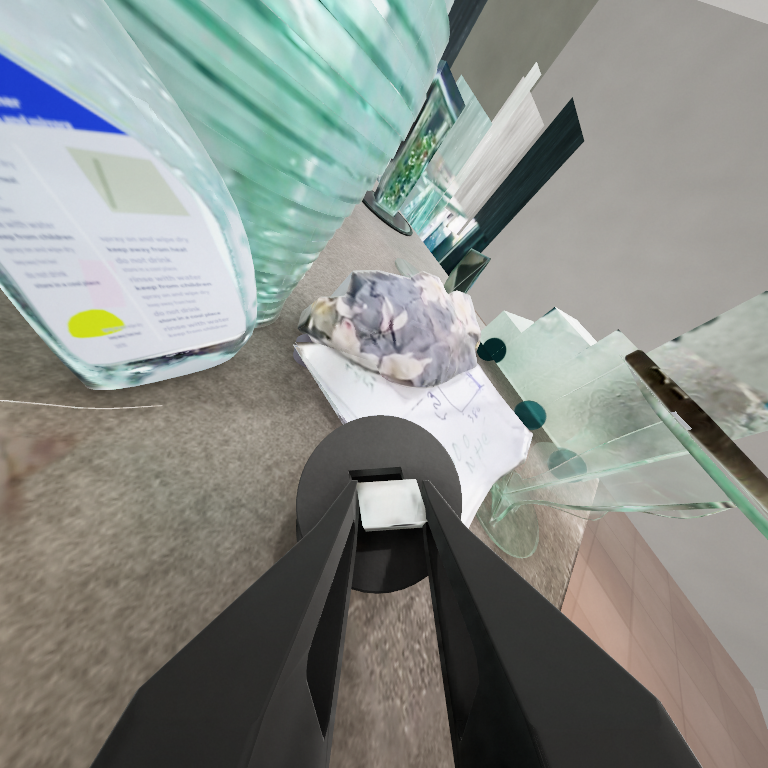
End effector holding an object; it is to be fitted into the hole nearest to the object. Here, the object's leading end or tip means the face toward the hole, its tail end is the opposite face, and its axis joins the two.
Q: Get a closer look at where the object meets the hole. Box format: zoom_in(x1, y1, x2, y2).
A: zoom_in(300, 430, 460, 590)
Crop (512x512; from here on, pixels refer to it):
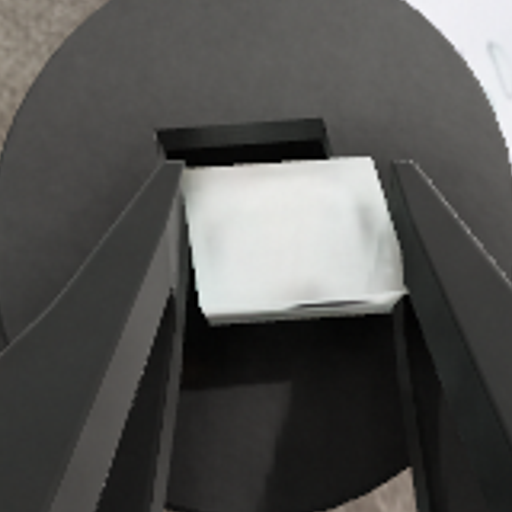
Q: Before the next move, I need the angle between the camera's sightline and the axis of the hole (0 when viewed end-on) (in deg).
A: 14°
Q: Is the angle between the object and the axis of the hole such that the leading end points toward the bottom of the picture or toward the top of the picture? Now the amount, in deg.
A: down, 1°
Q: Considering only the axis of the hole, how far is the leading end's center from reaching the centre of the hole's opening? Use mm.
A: Hard to tell from nearly end-on: probably 0 to 7 mm. A side view would settle it.
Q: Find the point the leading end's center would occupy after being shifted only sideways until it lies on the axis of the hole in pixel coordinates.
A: (251, 180)
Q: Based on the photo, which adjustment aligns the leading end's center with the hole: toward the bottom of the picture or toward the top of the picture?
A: up
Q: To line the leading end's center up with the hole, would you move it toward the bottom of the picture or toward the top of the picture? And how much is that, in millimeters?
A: up, 9.9 mm
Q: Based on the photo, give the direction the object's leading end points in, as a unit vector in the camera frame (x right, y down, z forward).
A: [0.01, 0.60, 0.80]
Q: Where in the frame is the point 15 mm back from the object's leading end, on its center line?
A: (291, 231)
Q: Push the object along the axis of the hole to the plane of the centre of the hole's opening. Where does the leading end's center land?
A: (290, 256)
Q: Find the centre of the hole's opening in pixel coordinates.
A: (251, 181)
